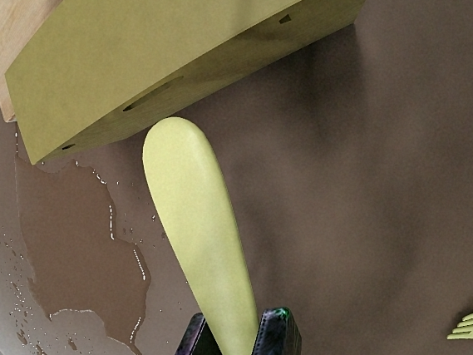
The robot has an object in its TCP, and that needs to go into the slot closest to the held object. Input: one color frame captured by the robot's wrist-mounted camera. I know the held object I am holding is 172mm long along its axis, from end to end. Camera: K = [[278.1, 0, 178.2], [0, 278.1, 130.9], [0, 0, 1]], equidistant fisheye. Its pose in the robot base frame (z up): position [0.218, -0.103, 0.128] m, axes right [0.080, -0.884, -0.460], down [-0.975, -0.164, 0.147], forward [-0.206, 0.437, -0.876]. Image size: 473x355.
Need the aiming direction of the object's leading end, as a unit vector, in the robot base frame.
[0.84, 0.52, -0.16]

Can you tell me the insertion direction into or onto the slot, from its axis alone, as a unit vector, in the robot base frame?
[0.85, 0.53, 0.00]

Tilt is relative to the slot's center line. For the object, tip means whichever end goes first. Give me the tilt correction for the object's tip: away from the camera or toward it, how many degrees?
Toward the camera, 8°

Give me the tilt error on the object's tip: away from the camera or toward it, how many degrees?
Away from the camera, 8°

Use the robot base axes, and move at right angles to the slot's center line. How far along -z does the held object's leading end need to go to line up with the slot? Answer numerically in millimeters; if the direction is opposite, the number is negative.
2.3

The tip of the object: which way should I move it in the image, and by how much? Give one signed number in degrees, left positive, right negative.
5°

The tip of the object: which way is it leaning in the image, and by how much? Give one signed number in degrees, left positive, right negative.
-5°

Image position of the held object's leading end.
[162, 120]

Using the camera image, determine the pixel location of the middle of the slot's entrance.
[151, 94]

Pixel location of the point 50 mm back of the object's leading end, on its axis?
[218, 286]

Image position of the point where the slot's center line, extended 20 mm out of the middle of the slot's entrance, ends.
[178, 156]

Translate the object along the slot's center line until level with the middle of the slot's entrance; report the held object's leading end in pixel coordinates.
[150, 92]

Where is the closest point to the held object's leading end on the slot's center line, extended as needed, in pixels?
[162, 121]

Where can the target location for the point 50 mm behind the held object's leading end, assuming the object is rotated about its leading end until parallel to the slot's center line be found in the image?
[230, 272]
